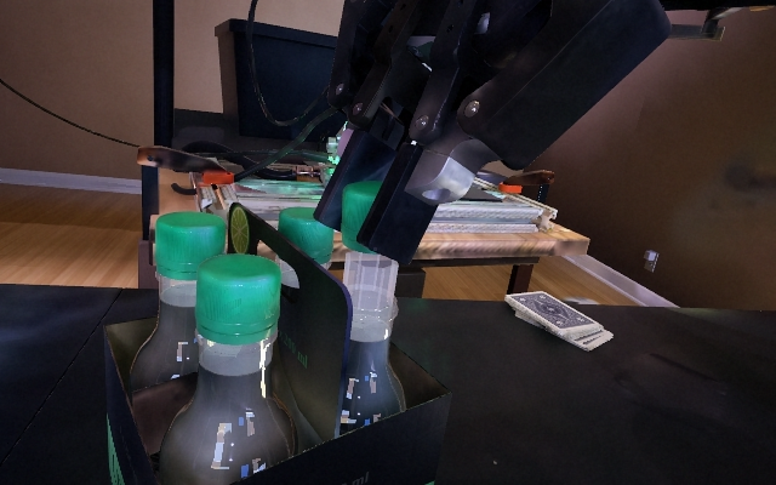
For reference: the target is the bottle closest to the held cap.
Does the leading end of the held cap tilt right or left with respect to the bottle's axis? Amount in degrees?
5° right
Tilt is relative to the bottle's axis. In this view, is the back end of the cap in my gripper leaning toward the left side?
Yes
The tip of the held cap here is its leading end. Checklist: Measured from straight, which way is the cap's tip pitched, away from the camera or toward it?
The tip is pitched 3° away from the camera.
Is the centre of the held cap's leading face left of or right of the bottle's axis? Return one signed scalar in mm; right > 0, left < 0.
0.4
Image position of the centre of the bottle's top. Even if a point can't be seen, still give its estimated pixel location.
[372, 258]
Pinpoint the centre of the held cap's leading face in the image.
[375, 242]
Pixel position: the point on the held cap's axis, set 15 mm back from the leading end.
[377, 203]
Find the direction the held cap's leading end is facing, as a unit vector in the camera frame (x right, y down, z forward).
[-0.06, 0.94, 0.35]
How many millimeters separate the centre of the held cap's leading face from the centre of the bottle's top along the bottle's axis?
6.9 mm
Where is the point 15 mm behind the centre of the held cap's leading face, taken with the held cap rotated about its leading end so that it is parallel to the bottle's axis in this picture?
[380, 203]
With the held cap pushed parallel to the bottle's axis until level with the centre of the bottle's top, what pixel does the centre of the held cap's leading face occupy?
[373, 259]
